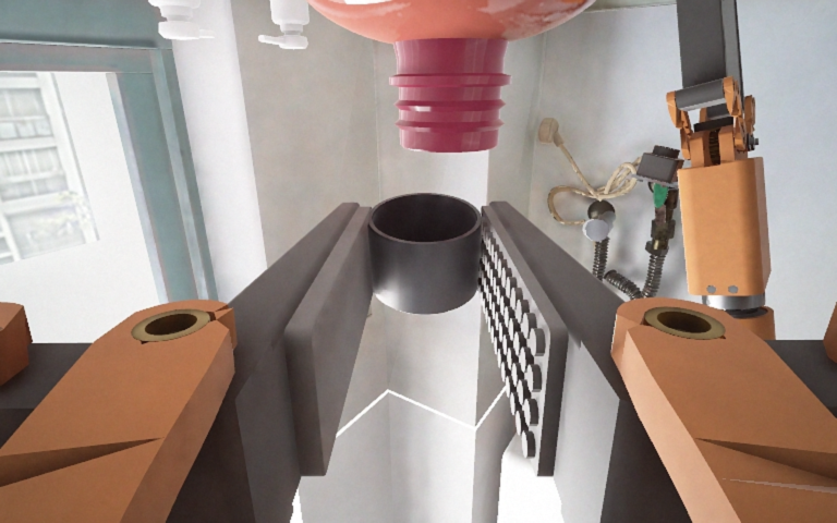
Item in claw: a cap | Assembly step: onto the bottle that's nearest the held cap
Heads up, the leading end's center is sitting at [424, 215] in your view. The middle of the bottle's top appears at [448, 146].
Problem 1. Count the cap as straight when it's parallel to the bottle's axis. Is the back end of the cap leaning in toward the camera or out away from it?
away

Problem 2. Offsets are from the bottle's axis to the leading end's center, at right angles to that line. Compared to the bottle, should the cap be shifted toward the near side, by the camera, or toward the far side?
Toward the far side, 6.9 mm.

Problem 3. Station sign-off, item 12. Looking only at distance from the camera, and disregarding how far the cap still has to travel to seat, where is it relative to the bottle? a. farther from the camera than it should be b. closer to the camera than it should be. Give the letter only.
b
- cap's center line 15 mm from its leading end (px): [424, 271]
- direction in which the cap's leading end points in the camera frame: [0.00, -0.85, -0.53]
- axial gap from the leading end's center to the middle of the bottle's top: 14.4 mm
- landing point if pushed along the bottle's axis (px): [424, 150]
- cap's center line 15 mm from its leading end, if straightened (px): [424, 277]
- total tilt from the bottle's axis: 11°
